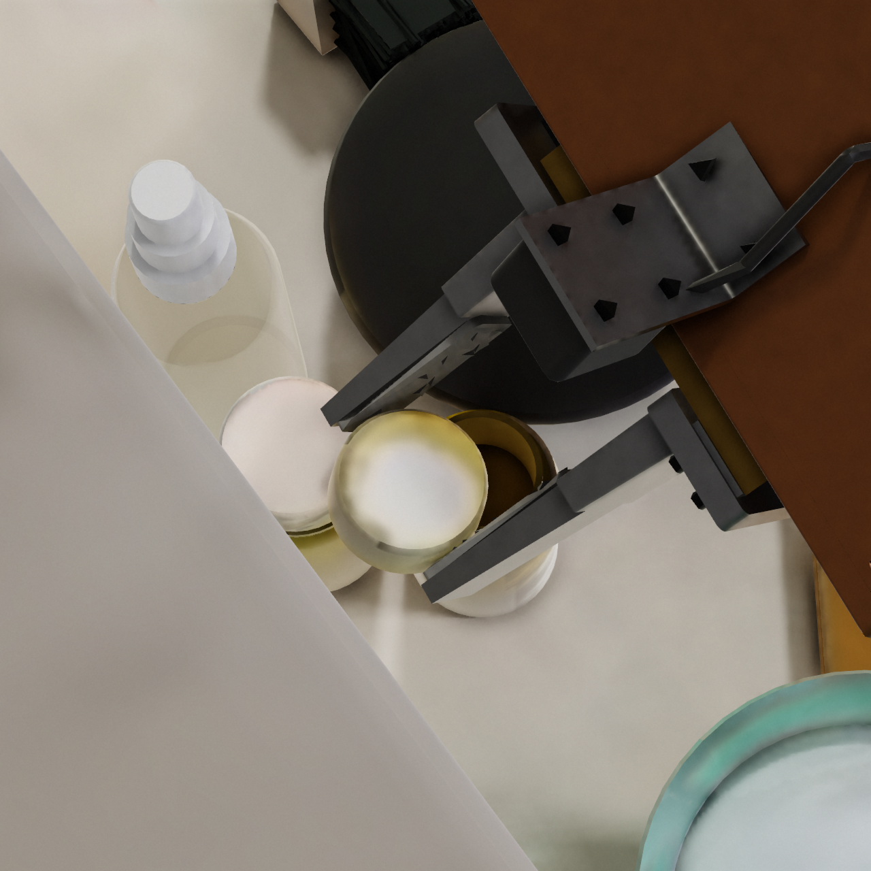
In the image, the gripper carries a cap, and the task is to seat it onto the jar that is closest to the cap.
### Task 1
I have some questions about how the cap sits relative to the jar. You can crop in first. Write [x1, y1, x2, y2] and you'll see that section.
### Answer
[240, 300, 640, 700]
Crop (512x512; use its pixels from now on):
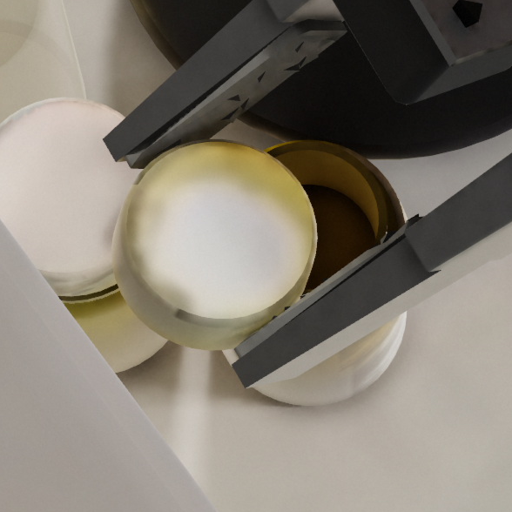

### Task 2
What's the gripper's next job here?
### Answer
Swing the cap's rear end 8° to the left and 6° toward the bottom of the picture, pivoting on its lower end. Shift the cap 16 mm to the right and 8 mm toward the top of the picture. Then guide it straight on.
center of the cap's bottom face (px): [209, 257]
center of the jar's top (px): [306, 219]
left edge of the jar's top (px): [225, 219]
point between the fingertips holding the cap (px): [203, 255]
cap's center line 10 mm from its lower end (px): [216, 238]
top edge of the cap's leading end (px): [209, 164]
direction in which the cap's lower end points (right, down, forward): [-0.12, 0.33, 0.94]
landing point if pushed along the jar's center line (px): [211, 269]
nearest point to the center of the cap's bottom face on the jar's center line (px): [306, 207]
